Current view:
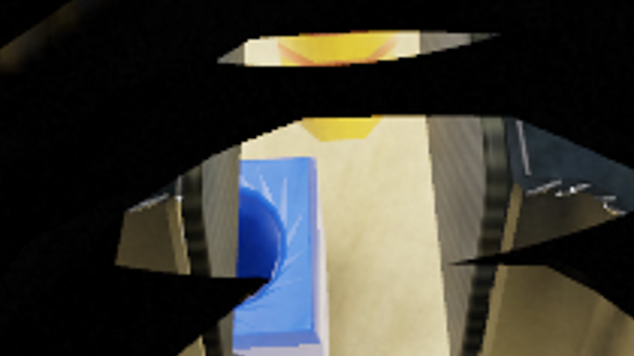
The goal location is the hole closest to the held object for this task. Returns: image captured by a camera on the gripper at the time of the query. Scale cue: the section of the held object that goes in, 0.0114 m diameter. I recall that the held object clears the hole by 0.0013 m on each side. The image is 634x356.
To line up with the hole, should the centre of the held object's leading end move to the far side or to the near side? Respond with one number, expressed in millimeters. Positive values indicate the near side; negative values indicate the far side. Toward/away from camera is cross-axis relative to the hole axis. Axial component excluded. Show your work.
Lower end at (339, 90), hole at (222, 246)
Gap along the axis ≈ 34.8 mm
Pushed straight in, it lands at (344, 188)
Its miss has a component of 29.9 px to the far side
Scale that way ≈ 7.74 px/mm
Offset = 29.9 / 7.74 = 3.9 mm
Answer: 3.9
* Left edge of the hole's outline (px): (163, 259)
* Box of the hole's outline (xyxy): [163, 188, 282, 306]
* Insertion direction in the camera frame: [-0.02, 0.51, 0.86]
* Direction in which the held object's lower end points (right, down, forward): [-0.03, 0.52, 0.85]
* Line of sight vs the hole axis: 16°
